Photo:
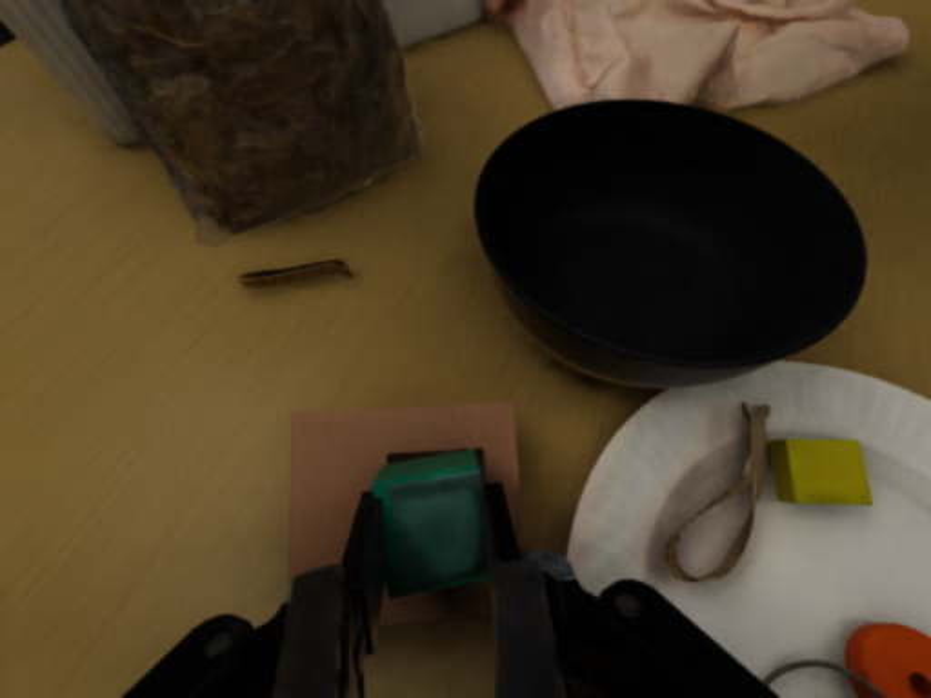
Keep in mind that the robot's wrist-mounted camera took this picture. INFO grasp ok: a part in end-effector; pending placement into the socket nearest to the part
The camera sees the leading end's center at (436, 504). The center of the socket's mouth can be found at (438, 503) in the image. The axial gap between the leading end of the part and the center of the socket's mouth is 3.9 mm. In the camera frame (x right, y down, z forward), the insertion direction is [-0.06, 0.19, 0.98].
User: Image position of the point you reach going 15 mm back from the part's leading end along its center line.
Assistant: (435, 519)
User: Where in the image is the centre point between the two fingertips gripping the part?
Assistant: (434, 511)
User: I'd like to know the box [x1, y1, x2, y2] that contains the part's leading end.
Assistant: [382, 448, 490, 561]
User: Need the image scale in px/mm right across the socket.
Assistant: 2.7
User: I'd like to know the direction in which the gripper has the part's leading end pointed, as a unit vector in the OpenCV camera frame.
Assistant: [-0.04, 0.04, 1.00]
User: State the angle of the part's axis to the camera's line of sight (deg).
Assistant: 18
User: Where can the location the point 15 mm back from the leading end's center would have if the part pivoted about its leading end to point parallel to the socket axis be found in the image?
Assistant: (436, 512)
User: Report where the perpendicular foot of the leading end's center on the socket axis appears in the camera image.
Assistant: (438, 505)
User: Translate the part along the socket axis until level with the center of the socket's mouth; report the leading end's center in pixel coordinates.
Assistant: (436, 502)
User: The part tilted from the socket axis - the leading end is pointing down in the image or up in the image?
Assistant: Up
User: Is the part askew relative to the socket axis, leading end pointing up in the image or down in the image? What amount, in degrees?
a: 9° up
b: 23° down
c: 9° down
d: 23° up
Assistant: a
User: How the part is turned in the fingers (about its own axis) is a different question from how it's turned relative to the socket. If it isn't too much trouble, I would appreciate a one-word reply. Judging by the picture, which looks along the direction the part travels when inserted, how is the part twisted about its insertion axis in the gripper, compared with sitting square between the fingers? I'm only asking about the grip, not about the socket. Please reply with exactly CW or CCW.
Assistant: CCW
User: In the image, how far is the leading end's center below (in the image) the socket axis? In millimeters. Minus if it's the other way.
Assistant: 0
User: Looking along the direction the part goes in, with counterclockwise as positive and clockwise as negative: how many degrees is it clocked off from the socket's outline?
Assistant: 7°
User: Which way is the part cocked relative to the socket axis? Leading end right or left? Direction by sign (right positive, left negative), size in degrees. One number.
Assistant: 1
